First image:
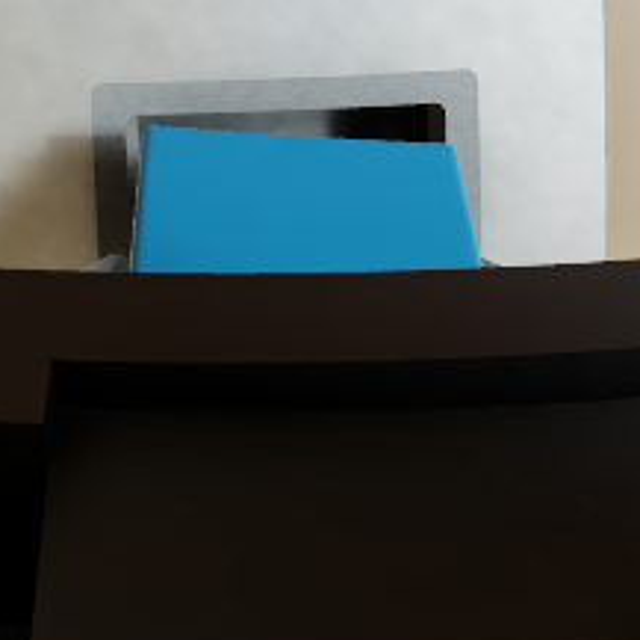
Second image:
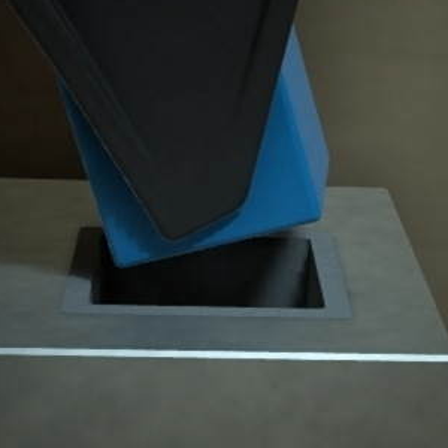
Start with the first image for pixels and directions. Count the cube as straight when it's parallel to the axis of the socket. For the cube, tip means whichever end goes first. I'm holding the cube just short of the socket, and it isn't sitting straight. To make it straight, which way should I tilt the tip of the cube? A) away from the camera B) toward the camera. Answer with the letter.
A

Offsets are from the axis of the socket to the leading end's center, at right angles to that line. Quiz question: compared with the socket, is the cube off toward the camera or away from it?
Toward it

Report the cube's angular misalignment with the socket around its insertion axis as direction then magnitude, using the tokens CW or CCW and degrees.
CW 7

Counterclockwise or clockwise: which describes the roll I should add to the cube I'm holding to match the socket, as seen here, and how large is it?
Counterclockwise, 7°.

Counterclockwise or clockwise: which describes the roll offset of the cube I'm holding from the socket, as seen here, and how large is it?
Clockwise, 7°.
